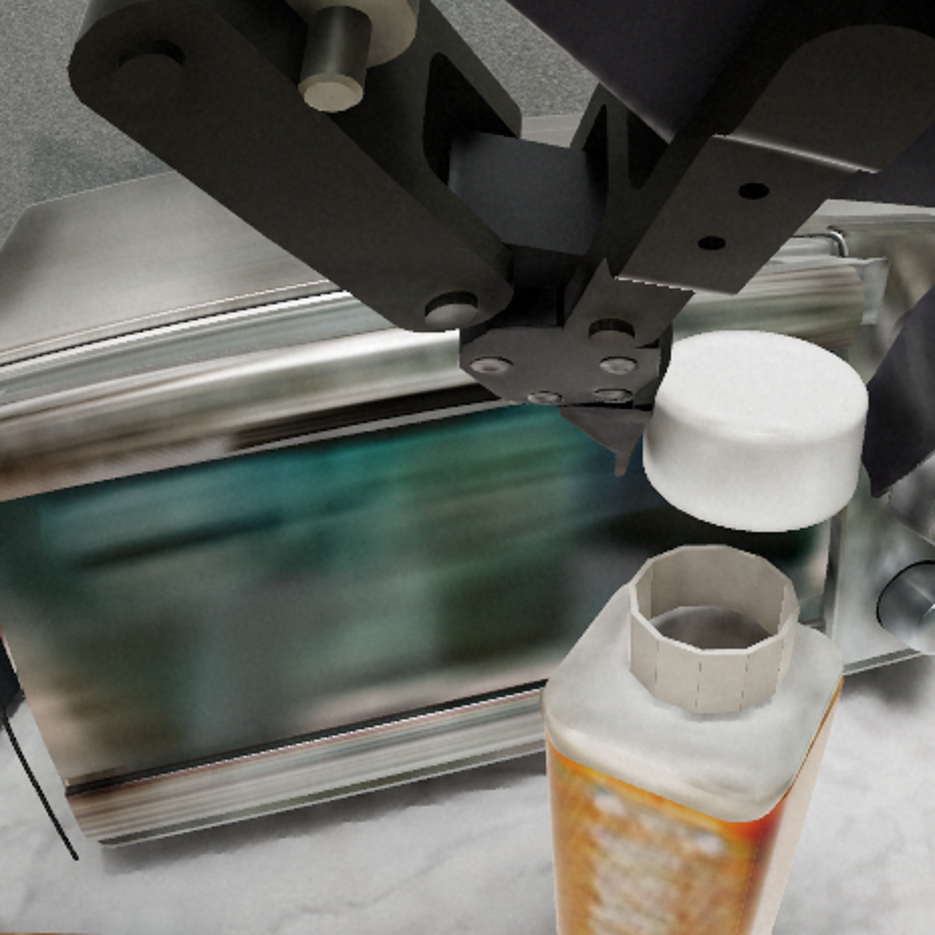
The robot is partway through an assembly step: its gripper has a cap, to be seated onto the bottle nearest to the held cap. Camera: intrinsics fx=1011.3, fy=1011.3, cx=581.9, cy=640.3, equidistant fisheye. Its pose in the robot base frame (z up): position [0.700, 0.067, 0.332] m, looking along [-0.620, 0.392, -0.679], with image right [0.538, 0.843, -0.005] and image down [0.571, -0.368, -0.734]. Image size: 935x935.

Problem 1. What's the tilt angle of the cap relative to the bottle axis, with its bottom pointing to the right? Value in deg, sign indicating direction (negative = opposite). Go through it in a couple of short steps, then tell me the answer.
Bottom at (750, 469)
20 mm back along its center line: (760, 380)
If it were straight, that would be at (759, 379)
The difference has a component of 1.1 px to the right
At about 5.42 px/mm, that's 1.1 / 5.42 = 0.2 mm
Its upper end leans asin(0.2 / 20) = 1° that way, so its bottom points to the left
Answer: -1
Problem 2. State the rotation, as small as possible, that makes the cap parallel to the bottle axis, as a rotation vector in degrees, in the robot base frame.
[0, -1, 0]
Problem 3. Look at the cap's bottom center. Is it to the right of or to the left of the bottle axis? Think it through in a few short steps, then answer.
Bottom at (750, 469), bottle at (714, 596)
Gap along the axis ≈ 31.9 mm
Pushed straight on, it lands at (735, 594)
Its miss has a component of 20.9 px to the right
Scale that way ≈ 4.66 px/mm
Offset = 20.9 / 4.66 = 4.5 mm
Answer: right
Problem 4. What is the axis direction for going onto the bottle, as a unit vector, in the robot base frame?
[0.00, 0.00, -1.00]
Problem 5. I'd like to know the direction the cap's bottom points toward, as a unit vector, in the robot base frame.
[-0.01, 0.00, -1.00]
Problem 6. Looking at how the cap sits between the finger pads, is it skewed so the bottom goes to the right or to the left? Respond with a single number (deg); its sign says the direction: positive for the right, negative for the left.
0
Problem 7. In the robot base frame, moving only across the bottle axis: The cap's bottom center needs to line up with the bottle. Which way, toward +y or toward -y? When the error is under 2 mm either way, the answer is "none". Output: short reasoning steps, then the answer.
Move to the right ≈ -4.5 mm, along [0.68, 0.73, 0.00]
Move further from the camera ≈ -1.7 mm, along [-0.73, 0.68, 0.00]
y: -4.5 × 0.73 + -1.7 × 0.68 = -4.4 mm
Answer: -y
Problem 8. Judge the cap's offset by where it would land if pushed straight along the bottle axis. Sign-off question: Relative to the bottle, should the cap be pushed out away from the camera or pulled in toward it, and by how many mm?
In toward the camera, 1.7 mm
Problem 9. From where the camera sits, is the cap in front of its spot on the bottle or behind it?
behind
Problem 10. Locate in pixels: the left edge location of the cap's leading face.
(642, 457)
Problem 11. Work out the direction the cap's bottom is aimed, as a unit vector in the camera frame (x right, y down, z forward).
[0.00, 0.73, 0.69]
